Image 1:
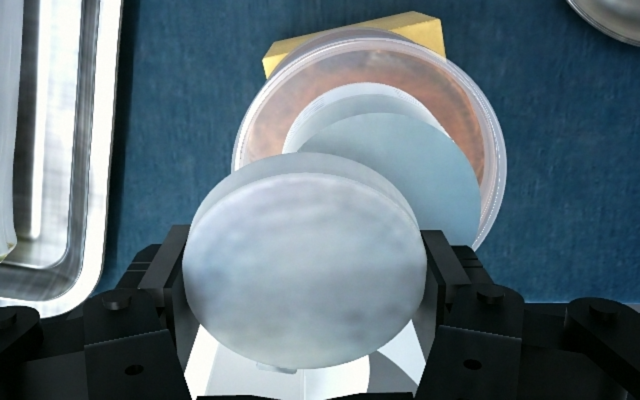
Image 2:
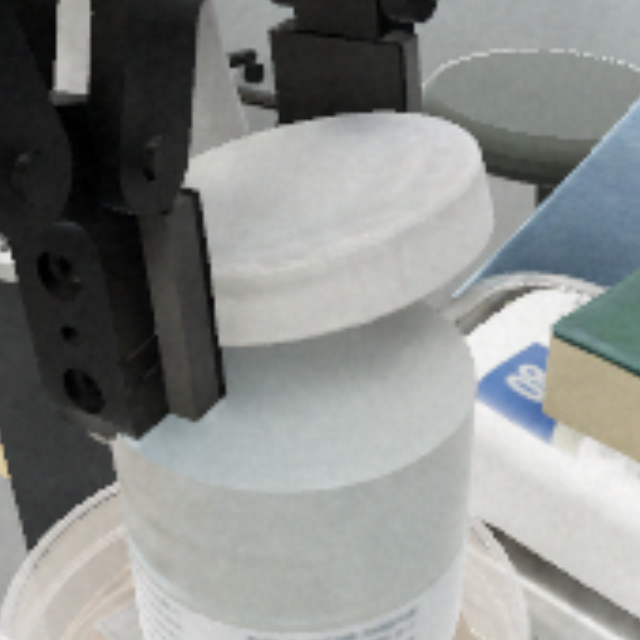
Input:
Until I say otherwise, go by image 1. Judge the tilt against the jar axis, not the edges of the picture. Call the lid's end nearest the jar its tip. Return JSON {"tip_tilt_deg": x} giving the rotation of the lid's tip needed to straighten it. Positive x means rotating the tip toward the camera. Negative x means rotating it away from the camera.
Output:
{"tip_tilt_deg": -12.1}
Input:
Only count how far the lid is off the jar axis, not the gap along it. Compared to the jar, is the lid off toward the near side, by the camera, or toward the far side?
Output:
Toward the far side, 4.8 mm.
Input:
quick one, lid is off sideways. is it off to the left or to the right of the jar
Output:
to the left
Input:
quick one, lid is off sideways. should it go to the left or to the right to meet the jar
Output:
to the right
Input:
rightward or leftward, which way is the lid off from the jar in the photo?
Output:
leftward
